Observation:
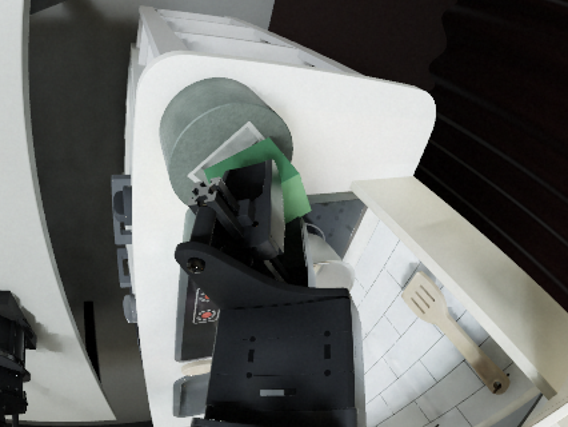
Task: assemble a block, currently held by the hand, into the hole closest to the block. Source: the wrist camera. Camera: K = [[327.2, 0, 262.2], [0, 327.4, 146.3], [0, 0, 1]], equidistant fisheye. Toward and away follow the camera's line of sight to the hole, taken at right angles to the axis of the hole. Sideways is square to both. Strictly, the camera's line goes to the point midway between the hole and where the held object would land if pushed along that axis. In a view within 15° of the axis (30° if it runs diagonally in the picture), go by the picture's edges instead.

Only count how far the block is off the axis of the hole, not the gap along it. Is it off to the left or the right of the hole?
right
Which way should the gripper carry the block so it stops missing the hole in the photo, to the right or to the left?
It should carry it to the left.
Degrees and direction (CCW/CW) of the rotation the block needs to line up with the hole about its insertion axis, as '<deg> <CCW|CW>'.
17 CCW
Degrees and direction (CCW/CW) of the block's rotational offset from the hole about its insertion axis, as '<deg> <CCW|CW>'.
17 CW
